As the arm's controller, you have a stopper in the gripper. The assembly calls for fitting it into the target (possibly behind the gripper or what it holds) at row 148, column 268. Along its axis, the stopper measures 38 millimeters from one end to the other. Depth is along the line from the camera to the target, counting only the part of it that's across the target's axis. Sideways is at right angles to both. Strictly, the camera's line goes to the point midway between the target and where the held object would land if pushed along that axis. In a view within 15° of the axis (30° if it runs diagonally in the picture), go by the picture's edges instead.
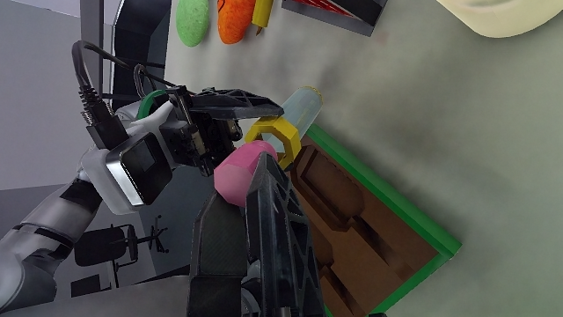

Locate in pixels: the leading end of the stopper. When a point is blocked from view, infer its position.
(263, 153)
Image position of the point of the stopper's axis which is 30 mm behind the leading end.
(243, 178)
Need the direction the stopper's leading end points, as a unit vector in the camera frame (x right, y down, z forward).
[0.29, -0.46, 0.84]
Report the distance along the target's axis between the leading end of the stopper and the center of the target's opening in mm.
7.1 mm
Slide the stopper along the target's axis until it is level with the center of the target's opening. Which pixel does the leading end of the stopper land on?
(268, 147)
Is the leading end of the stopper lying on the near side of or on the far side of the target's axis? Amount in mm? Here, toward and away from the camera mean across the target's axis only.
near side, 0.4 mm
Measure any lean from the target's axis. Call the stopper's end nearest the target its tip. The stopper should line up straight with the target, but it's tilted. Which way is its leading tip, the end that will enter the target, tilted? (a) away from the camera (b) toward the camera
a
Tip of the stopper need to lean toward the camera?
Yes
